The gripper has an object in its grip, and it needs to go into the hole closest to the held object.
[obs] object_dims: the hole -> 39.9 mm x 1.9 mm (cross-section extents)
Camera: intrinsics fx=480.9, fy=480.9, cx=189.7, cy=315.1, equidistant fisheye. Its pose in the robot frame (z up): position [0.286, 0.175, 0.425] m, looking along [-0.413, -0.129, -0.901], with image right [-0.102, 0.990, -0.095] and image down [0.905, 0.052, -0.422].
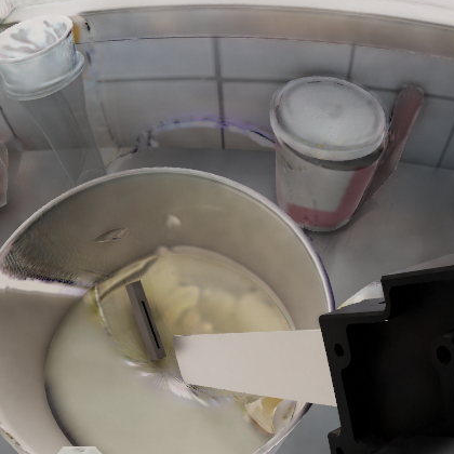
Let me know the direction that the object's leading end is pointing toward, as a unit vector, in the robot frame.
[-0.28, -0.55, -0.79]
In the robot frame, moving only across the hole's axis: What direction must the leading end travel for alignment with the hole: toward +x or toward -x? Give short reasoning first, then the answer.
Move toward the bottom of the picture ≈ -29.5 mm, along [0.91, 0.17, -0.39]
Move further from the camera ≈ -16.1 mm, along [-0.35, 0.82, -0.46]
x: -29.5 × 0.91 + -16.1 × -0.35 = -21.2 mm
Answer: -x
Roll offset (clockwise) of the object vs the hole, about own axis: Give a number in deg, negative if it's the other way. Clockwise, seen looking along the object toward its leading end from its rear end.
3
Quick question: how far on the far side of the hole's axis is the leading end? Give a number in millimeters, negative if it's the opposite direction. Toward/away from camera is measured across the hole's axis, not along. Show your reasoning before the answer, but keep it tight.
Leading end at (177, 359), hole at (150, 324)
Gap along the axis ≈ 8.2 mm
Pushed straight in, it lands at (173, 359)
Its miss has a component of 18.5 px further from the camera
Scale that way ≈ 1.15 px/mm
Offset = 18.5 / 1.15 = 16.1 mm
Answer: 16.1
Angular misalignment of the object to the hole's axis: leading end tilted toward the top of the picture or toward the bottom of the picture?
Up
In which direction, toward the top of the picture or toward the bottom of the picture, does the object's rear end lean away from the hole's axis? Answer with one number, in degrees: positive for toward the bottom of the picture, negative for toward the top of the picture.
3
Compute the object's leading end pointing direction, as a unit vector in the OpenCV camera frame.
[-0.44, 0.05, 0.90]
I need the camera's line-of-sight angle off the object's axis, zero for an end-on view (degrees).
24°
